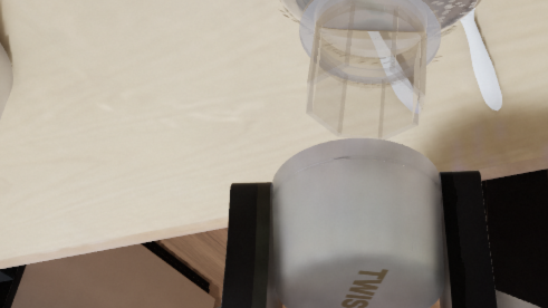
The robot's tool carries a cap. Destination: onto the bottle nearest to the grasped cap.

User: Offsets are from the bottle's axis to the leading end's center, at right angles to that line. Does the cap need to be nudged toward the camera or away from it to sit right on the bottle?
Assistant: Away from it
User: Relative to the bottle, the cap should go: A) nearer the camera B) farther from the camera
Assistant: B
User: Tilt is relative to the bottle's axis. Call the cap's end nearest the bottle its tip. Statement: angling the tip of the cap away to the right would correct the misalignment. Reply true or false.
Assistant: true
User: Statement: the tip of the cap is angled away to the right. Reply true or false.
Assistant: false
